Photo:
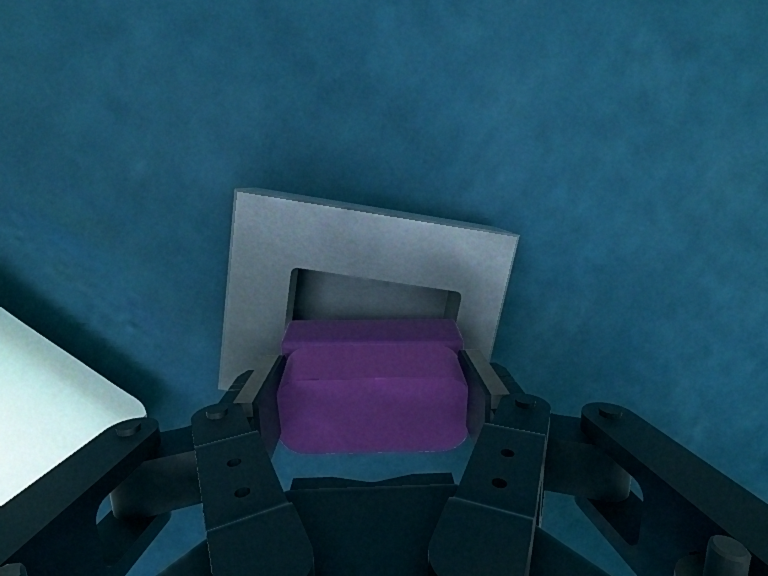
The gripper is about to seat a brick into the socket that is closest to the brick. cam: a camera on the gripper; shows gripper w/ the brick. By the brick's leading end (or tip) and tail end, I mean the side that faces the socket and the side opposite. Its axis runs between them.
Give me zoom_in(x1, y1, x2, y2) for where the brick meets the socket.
zoom_in(220, 180, 550, 510)
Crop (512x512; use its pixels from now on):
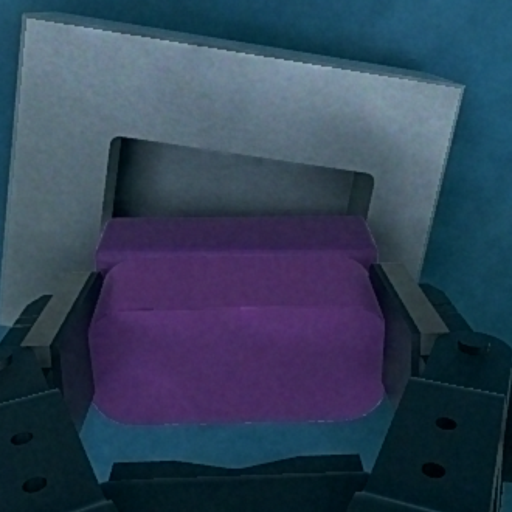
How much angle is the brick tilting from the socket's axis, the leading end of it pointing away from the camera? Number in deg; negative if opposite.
-8
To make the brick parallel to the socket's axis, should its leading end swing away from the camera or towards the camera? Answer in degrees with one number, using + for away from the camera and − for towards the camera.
8
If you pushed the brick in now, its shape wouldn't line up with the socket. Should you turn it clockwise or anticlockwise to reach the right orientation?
Turn it clockwise.
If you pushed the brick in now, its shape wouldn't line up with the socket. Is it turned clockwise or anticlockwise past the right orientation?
It's turned anticlockwise past it.
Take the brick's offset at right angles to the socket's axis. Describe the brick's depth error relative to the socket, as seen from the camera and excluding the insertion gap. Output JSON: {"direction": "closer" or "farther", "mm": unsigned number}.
{"direction": "farther", "mm": 13}
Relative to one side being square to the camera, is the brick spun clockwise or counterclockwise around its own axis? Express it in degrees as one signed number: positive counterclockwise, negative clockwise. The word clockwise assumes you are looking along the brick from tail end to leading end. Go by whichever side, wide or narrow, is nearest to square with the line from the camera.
-1
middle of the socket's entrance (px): x=235, y=220
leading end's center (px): x=236, y=272
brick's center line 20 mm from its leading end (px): x=237, y=316
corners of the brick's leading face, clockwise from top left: x=105, y=217, x=366, y=214, x=358, y=323, x=114, y=327
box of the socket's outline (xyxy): [95, 134, 376, 299]
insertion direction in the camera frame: [-0.05, -0.24, 0.97]
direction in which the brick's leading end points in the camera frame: [-0.04, -0.37, 0.93]
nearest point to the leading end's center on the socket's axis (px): x=235, y=224
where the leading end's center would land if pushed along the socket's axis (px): x=236, y=267
